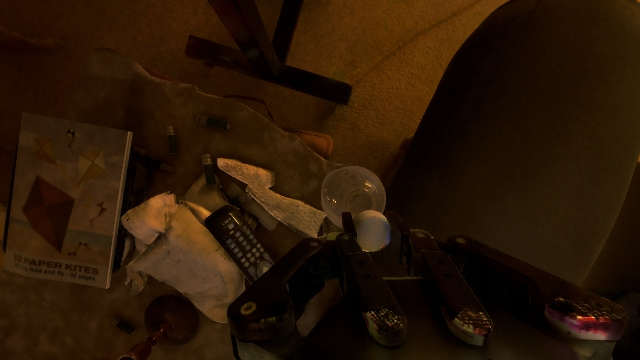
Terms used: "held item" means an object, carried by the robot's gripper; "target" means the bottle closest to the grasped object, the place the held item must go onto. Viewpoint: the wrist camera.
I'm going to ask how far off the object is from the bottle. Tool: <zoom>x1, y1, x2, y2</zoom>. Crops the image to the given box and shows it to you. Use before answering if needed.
<zoom>300, 160, 410, 270</zoom>
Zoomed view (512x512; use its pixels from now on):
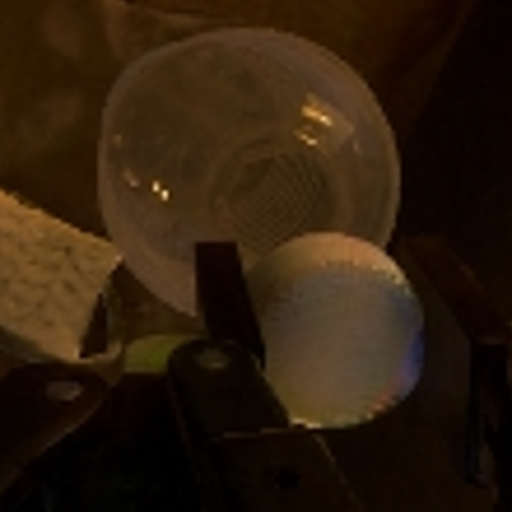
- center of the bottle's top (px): (285, 210)
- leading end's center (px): (322, 316)
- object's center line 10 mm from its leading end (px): (334, 347)
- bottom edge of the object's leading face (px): (317, 396)
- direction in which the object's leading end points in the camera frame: [0.02, -0.26, 0.97]
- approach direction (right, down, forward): [0.00, -0.04, 1.00]
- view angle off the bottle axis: 14°

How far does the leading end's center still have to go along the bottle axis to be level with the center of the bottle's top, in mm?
Hard to tell when looking along the axis: about 6 to 26 mm. A look from the side would settle it.
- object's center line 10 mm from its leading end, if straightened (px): (336, 333)
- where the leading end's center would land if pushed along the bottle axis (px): (305, 296)

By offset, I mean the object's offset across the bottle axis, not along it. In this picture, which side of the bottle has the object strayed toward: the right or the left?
It has strayed toward the right.

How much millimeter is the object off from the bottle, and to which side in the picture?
3.5 mm to the right

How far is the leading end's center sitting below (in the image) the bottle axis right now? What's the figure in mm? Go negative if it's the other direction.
+15.1

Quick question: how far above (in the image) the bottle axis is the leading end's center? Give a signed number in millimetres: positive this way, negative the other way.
-15.1
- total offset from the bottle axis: 15.5 mm
